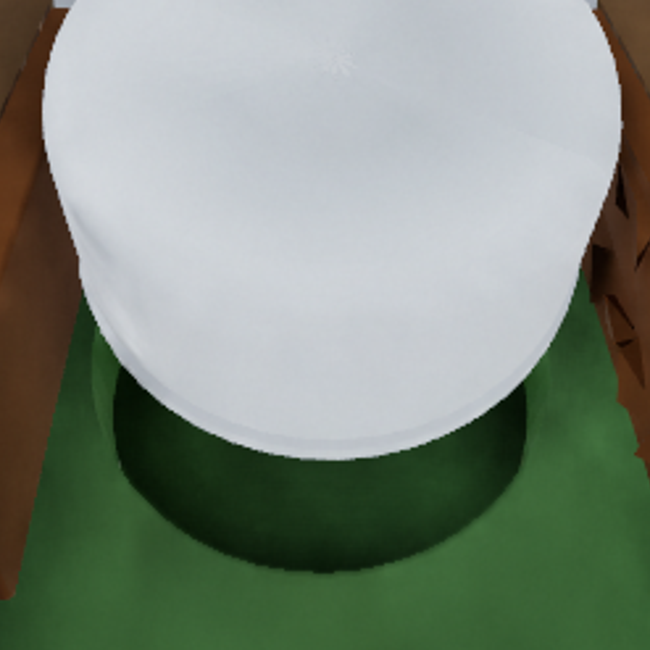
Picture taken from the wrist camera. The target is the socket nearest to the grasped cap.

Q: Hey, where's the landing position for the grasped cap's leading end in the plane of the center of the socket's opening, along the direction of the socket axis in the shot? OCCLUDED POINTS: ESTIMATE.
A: (326,344)
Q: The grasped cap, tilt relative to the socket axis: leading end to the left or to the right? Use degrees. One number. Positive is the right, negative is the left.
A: 0
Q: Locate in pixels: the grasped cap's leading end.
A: (328,226)
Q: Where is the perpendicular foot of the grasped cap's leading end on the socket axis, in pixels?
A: (321,233)
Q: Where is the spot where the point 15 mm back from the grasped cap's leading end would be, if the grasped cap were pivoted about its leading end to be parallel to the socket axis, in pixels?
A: (331,59)
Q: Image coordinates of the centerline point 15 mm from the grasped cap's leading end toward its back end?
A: (333,70)
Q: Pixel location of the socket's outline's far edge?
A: (322,169)
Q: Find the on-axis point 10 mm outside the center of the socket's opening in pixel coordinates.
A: (320,285)
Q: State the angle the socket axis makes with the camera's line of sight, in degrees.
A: 26°
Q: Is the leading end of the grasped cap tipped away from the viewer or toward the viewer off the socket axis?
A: Away
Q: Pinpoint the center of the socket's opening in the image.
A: (320,351)
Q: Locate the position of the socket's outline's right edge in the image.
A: (548,348)
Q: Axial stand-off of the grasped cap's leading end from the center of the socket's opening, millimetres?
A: 16.3 mm
